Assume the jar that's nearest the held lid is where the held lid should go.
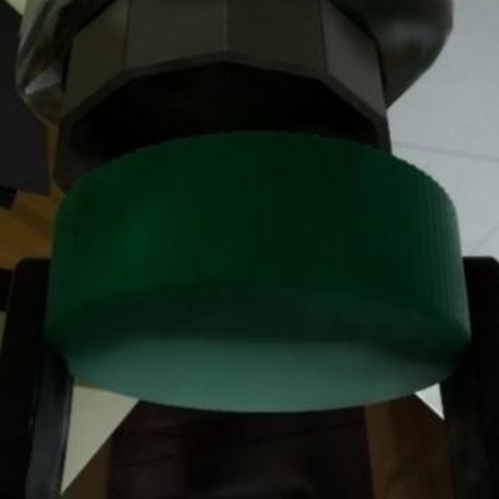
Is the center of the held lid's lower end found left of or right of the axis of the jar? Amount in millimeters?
5 mm right

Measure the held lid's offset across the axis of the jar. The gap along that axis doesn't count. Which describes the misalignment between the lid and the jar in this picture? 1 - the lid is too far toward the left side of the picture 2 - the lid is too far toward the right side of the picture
2

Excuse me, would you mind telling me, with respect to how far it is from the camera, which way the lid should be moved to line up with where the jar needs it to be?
Nearer the camera

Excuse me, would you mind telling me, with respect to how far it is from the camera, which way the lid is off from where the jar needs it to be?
Too far from the camera

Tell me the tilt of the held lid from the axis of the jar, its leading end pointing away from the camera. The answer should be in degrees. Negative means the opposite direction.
-6

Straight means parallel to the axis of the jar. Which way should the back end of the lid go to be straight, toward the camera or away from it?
Toward the camera, by 6°.

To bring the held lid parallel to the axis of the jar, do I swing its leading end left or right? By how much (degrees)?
1° left

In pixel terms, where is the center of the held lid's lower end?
[254, 241]

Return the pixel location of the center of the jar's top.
[223, 178]

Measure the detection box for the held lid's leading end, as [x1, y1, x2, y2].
[55, 129, 457, 312]

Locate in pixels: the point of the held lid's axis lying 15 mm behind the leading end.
[255, 325]

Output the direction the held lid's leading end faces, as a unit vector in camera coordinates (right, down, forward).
[0.01, -0.88, 0.48]

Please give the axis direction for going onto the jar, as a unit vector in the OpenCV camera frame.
[0.00, -0.82, 0.57]

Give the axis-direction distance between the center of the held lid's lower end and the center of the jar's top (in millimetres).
12

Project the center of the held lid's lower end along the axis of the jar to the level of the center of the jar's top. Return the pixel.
[252, 187]
